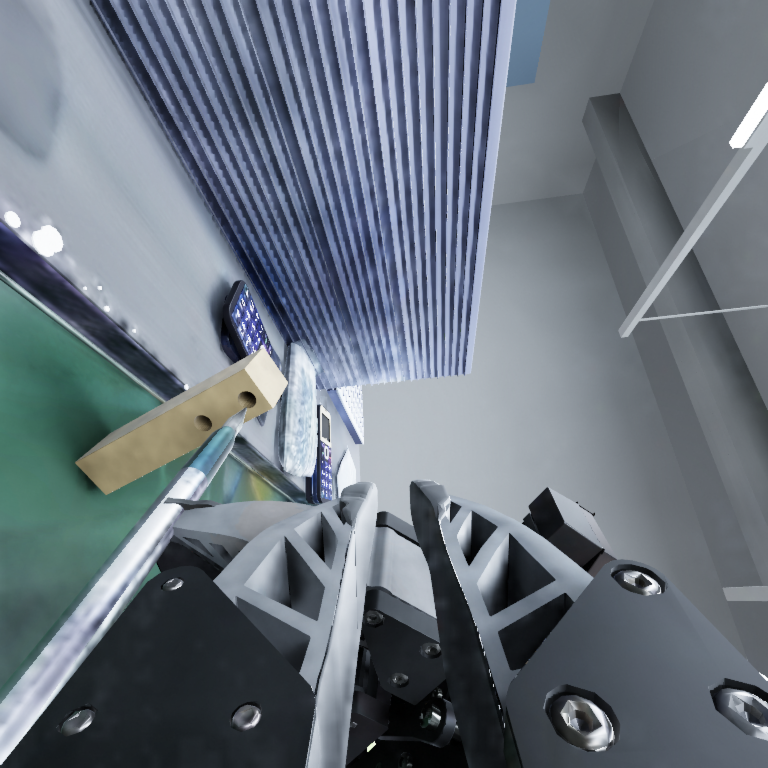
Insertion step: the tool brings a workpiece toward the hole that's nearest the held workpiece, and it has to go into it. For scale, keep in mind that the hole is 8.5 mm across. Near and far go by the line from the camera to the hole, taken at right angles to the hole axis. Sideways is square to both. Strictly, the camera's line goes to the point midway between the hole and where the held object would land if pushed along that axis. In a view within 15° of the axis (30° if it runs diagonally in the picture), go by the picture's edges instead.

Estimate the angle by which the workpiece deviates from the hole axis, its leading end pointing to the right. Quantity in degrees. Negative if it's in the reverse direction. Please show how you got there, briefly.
Leading end at (246, 408)
50 mm back along its center line: (197, 472)
If it were straight, that would be at (200, 472)
The difference has a component of 1.8 px to the left
At about 2.97 px/mm, that's 1.8 / 2.97 = 0.6 mm
Its back end leans asin(0.6 / 50) = 1° that way, so its leading end points to the right
So: 1

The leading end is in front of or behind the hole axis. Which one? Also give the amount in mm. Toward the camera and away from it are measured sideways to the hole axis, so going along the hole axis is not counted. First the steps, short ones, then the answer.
Leading end at (246, 408), hole at (247, 399)
Gap along the axis ≈ 2.0 mm
Pushed straight in, it lands at (247, 406)
Its miss has a component of 5.2 px away from the viewer
Scale that way ≈ 1.92 px/mm
Offset = 5.2 / 1.92 = 2.7 mm
So: Behind, 2.7 mm

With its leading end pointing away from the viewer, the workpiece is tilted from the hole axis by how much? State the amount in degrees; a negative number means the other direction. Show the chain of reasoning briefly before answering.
Leading end at (246, 408)
50 mm back along its center line: (197, 472)
If it were straight, that would be at (200, 472)
The difference has a component of 1.7 px away from the viewer
At about 2.34 px/mm, that's 1.7 / 2.34 = 0.7 mm
Its back end leans asin(0.7 / 50) = 1° that way, so its leading end points toward the viewer
So: -1

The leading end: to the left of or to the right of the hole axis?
Right
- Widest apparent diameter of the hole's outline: 19 px
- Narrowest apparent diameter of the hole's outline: 16 px
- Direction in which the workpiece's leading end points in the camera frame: [0.05, -0.40, 0.92]
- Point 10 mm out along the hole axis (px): (239, 409)
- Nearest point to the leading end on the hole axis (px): (245, 401)
